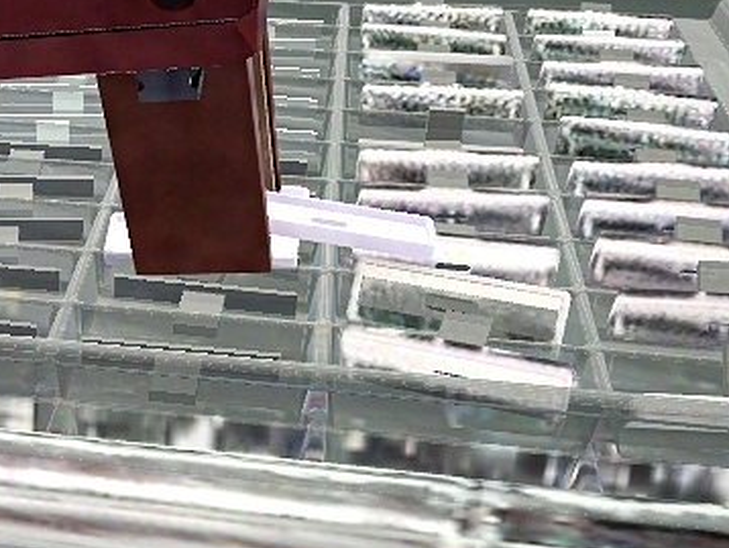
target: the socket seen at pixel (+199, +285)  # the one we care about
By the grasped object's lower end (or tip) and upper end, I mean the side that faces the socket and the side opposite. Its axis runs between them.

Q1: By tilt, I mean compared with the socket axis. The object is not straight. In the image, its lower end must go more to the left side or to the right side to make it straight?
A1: right

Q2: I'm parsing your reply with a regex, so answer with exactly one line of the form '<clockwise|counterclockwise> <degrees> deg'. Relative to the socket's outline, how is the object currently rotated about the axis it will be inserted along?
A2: counterclockwise 2 deg

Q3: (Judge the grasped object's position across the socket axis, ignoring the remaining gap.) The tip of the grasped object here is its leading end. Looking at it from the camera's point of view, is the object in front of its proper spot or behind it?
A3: behind

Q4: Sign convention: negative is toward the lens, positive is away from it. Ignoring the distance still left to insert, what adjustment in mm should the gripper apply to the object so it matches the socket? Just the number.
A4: -5.4

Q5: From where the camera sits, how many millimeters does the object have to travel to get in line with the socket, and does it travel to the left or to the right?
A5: 21.2 mm, to the left

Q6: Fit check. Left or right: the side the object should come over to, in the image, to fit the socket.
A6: Left
